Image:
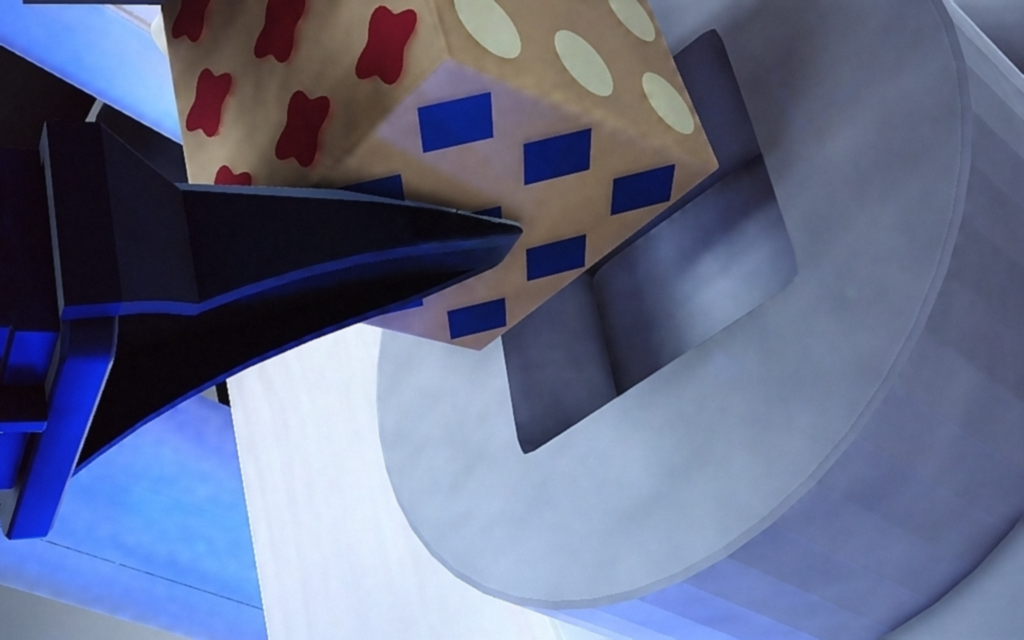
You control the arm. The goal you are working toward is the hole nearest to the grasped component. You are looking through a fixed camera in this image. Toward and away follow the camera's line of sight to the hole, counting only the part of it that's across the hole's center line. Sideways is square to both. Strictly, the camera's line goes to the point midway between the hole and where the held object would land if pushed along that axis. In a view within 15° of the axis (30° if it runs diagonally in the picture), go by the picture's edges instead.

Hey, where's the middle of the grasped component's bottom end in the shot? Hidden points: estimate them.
x=548, y=136
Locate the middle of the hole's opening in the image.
x=619, y=237
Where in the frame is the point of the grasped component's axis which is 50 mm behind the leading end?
x=320, y=43
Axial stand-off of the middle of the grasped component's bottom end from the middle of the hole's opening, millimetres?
15.4 mm
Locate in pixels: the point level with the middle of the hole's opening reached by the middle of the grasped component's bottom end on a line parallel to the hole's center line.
x=606, y=175
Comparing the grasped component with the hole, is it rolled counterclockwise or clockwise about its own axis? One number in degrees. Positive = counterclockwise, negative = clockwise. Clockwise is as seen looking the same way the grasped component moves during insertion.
-1
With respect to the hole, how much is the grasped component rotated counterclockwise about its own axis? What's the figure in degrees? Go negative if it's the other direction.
-1
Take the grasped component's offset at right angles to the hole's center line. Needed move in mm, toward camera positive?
12.9 mm
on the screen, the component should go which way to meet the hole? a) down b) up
a
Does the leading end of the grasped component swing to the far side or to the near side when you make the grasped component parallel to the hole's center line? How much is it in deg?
near side, 9 degrees
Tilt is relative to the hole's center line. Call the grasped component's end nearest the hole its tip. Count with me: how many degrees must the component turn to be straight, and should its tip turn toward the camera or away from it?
9 degrees, toward the camera.
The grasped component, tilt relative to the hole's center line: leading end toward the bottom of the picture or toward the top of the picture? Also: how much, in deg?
up, 9 degrees
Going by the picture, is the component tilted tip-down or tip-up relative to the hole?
tip-up
